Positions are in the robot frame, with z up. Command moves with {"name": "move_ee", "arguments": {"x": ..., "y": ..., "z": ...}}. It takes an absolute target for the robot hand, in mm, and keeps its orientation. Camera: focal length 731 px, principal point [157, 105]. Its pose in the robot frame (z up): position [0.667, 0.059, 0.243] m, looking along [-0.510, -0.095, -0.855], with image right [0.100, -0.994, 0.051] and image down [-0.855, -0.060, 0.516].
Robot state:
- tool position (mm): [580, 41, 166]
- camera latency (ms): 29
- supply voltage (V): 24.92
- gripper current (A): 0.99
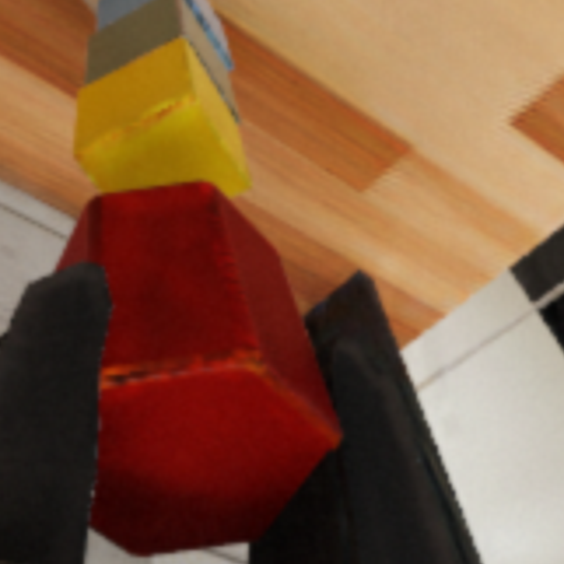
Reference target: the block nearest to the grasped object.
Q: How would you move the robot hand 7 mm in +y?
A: {"name": "move_ee", "arguments": {"x": 580, "y": 48, "z": 166}}
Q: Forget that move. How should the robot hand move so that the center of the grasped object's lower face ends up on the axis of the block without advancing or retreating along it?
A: {"name": "move_ee", "arguments": {"x": 582, "y": 39, "z": 166}}
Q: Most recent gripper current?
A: 0.99 A
